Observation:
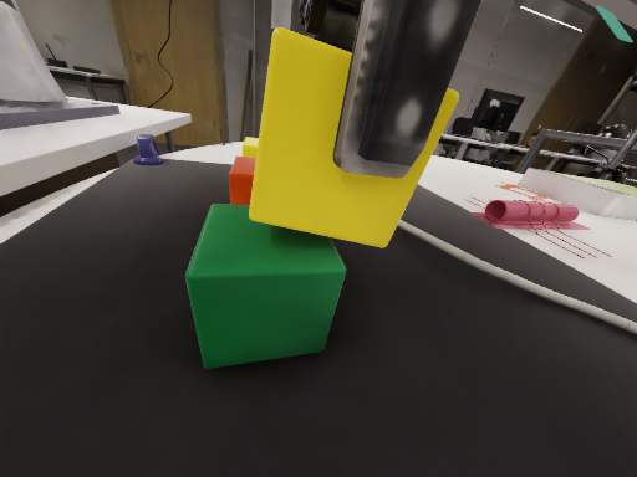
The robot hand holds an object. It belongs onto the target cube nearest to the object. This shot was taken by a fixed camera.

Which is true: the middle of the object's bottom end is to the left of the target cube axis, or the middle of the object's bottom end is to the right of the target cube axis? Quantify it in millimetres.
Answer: 18.7 mm right
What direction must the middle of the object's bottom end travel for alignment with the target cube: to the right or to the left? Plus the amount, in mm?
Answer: 18.7 mm left
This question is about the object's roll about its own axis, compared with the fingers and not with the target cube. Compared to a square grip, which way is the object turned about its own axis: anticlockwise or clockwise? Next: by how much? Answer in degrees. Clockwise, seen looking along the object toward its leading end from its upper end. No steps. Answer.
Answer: 11° clockwise
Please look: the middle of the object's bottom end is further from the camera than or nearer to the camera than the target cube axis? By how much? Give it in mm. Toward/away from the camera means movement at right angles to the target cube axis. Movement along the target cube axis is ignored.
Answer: 12.3 mm further
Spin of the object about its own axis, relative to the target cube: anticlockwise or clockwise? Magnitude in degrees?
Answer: 11° clockwise
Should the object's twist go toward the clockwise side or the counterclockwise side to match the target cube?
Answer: counterclockwise
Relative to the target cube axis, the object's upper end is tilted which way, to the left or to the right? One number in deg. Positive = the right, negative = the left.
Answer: 6
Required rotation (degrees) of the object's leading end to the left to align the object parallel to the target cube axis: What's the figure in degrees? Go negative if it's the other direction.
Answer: -6
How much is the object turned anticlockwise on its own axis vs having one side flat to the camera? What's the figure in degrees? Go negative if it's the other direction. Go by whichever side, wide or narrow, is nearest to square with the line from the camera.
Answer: 9
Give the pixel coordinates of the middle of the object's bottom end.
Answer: x=317, y=209
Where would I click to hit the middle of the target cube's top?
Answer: x=269, y=230
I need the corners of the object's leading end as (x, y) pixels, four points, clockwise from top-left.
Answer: x=268, y=180, x=358, y=202, x=387, y=250, x=247, y=221
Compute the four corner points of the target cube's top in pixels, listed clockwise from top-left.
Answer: x=210, y=201, x=315, y=206, x=349, y=268, x=182, y=275
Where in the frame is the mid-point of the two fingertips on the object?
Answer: x=337, y=160
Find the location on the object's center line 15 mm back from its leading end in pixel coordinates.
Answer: x=327, y=176
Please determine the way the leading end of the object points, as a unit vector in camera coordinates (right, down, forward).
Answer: [-0.26, 0.85, 0.47]
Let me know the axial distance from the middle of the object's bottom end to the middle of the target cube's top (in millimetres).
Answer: 6.1
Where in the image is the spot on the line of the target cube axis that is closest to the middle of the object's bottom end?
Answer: x=270, y=216
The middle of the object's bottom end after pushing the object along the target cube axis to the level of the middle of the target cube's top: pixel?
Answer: x=315, y=221
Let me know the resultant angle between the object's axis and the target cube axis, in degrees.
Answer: 7
